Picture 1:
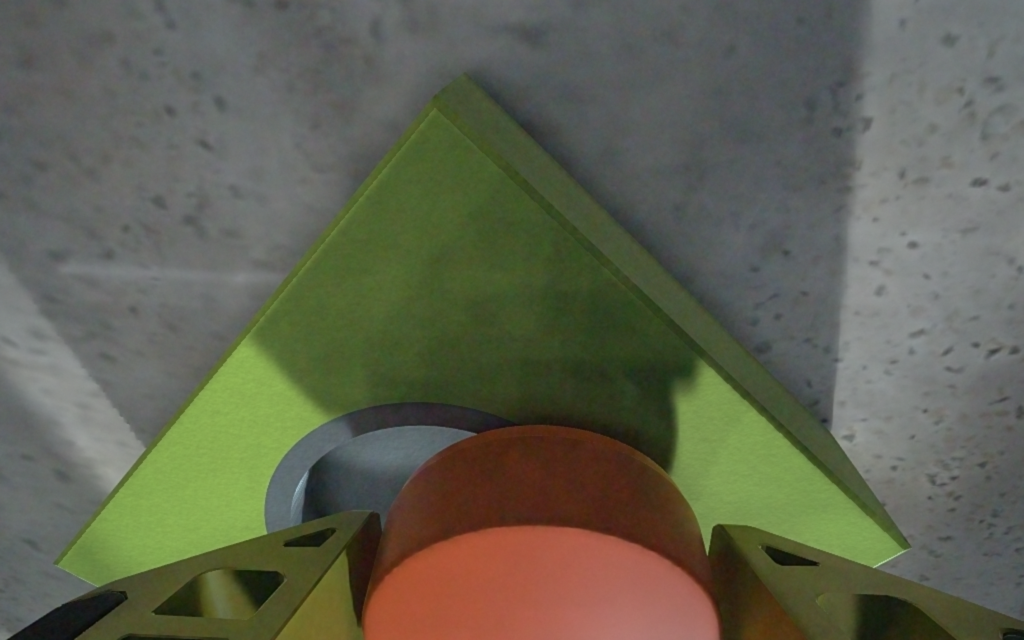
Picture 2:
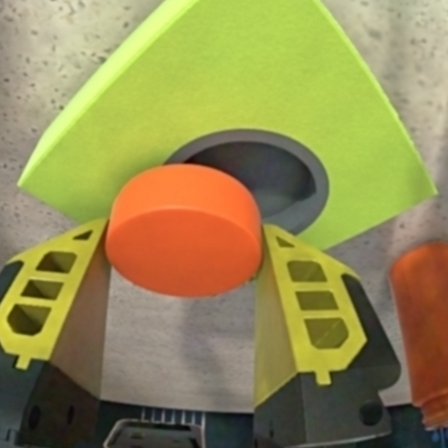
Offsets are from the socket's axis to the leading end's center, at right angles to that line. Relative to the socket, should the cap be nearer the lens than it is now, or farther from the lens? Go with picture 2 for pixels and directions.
Nearer
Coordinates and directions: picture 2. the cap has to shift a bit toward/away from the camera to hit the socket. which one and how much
toward, 5.1 mm
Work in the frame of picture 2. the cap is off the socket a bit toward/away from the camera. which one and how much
away, 5.1 mm
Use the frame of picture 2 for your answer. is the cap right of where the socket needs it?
no
